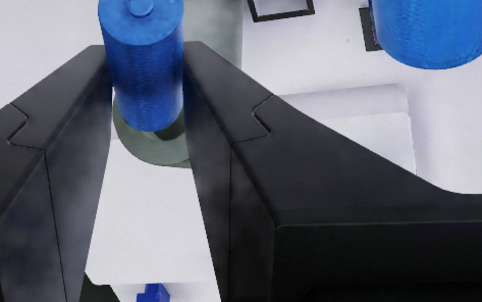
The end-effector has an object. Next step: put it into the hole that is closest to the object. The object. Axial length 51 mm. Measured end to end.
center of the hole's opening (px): (163, 109)
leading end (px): (150, 101)
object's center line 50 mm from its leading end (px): (138, 4)
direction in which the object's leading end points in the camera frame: [0.06, 0.45, 0.89]

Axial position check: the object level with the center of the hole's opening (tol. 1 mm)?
no
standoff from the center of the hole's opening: 19 mm
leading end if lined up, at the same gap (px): (139, 100)
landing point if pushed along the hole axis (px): (173, 109)

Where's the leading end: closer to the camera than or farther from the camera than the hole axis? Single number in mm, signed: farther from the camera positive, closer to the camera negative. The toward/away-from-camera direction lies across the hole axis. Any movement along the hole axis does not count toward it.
-2

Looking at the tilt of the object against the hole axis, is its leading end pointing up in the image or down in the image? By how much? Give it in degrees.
down, 17 degrees

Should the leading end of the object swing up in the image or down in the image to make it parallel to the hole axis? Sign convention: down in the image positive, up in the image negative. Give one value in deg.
-17

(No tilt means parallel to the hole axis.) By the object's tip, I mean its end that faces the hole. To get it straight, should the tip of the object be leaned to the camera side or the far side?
Lean it 10° to the camera side.

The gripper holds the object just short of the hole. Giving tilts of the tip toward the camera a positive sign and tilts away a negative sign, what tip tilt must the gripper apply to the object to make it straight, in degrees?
+10°
